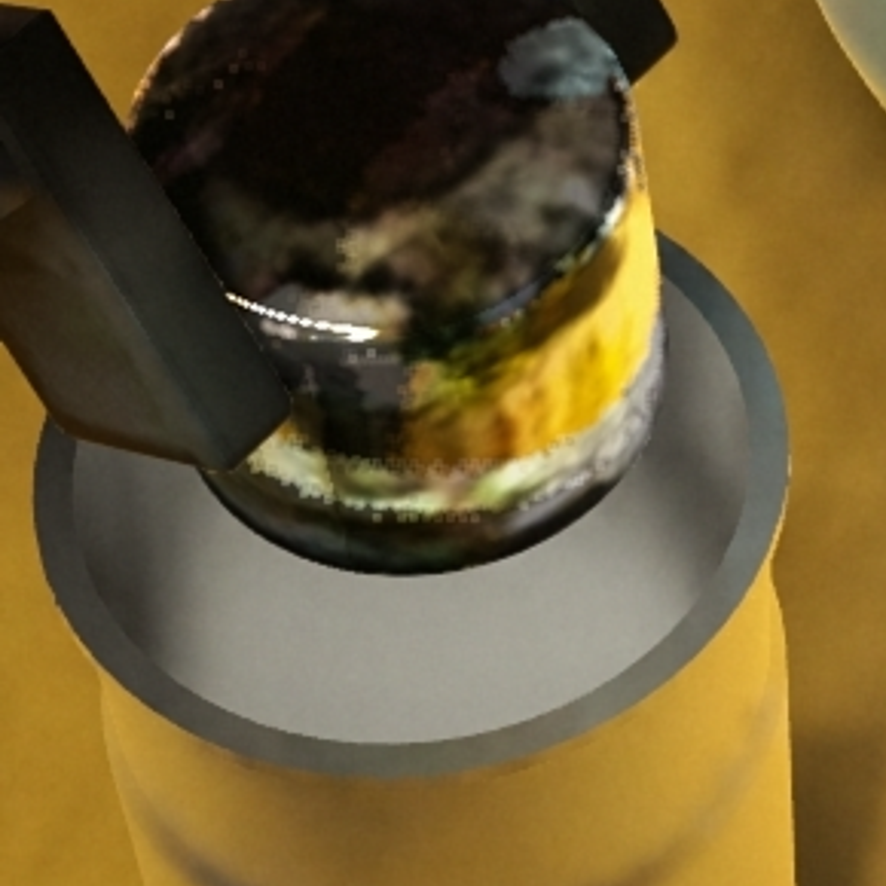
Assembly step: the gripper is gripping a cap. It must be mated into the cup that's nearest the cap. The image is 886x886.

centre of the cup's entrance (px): [413, 468]
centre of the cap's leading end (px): [424, 374]
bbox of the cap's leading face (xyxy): [177, 178, 669, 580]
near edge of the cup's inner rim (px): [456, 746]
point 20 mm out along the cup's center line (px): [387, 308]
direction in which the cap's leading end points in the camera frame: [0.02, 0.57, 0.82]
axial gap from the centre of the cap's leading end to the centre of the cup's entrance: 7 mm
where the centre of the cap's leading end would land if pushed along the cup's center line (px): [433, 430]
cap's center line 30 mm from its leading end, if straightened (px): [384, 121]
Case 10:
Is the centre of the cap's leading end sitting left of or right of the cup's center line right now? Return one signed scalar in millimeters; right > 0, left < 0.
2
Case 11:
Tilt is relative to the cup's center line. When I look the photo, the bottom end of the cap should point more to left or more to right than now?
left
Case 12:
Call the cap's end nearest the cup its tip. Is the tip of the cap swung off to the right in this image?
Yes.
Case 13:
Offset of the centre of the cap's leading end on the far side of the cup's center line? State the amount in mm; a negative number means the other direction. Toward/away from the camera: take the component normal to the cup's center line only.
3
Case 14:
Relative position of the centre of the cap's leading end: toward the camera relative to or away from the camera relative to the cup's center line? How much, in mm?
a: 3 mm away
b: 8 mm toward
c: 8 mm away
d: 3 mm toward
a
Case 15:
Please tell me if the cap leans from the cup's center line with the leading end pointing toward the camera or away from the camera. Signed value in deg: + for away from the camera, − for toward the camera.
2
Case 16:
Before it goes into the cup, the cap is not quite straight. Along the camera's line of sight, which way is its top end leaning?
Toward the camera
